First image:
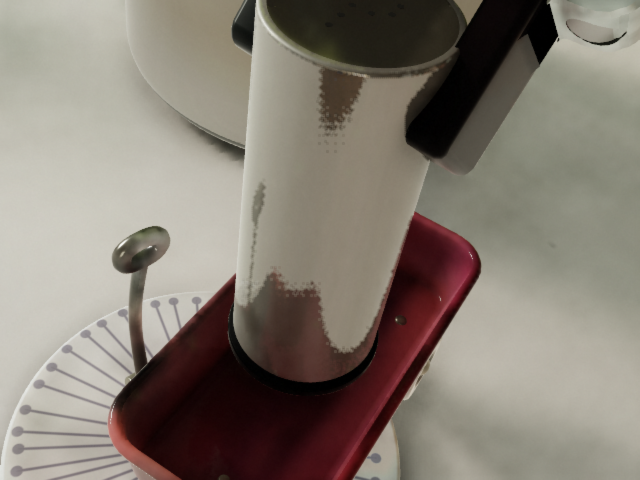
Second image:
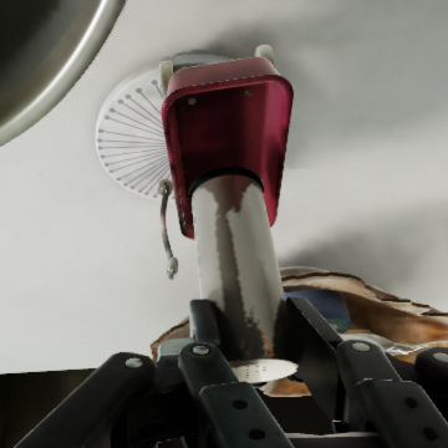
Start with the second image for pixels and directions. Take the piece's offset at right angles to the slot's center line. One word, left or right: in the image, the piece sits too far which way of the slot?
left
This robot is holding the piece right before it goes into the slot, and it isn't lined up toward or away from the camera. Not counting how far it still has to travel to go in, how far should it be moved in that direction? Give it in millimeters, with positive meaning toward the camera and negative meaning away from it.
+5.8 mm
